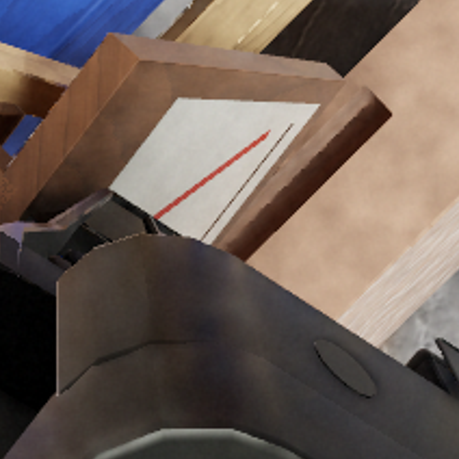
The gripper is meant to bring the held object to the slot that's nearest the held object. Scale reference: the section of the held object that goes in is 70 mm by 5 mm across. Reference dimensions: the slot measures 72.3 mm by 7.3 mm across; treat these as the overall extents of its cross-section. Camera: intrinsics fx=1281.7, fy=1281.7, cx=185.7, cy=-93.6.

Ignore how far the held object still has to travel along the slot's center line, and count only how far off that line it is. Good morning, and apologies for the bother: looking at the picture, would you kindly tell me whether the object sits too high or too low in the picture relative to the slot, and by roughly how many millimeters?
Too high, by 2.0 mm
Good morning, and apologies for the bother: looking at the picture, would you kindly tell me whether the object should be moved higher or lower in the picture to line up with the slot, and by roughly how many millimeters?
Lower, by 2.0 mm
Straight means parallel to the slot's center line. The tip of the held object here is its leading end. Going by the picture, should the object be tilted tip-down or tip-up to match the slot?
tip-down
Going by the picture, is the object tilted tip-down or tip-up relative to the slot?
tip-up
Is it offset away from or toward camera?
Away
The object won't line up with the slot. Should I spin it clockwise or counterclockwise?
Spin it 6° clockwise.
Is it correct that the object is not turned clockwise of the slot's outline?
Yes
